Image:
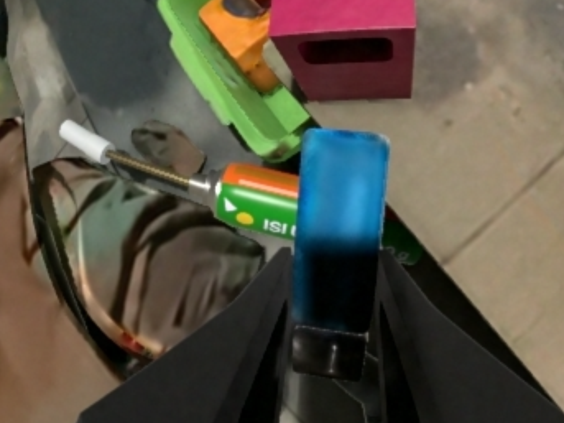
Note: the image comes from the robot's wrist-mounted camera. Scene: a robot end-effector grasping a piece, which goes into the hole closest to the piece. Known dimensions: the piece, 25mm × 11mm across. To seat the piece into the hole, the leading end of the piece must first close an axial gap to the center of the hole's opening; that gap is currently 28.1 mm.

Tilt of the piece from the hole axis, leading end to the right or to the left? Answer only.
right
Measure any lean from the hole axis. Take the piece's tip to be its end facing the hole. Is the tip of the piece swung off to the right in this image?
Yes.
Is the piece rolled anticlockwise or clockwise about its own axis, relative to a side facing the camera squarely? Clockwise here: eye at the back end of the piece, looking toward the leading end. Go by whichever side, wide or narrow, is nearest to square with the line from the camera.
anticlockwise
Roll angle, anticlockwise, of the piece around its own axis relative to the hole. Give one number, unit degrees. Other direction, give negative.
-1
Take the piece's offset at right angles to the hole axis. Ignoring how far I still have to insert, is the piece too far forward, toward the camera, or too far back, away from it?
It's too far forward.
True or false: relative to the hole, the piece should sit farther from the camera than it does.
True
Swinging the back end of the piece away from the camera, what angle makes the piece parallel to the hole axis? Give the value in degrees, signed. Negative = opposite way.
-13
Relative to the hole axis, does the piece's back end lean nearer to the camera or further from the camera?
further
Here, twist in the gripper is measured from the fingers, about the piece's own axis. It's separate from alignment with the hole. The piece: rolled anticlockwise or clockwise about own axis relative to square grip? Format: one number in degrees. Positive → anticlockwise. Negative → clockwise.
8
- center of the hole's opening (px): (346, 51)
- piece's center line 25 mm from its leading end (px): (340, 217)
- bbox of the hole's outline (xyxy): [294, 36, 393, 65]
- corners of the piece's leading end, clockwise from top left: (303, 126), (389, 133), (390, 135), (311, 129)
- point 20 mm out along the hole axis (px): (345, 109)
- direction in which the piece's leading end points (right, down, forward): [0.09, -1.00, -0.01]
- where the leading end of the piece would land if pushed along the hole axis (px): (349, 46)
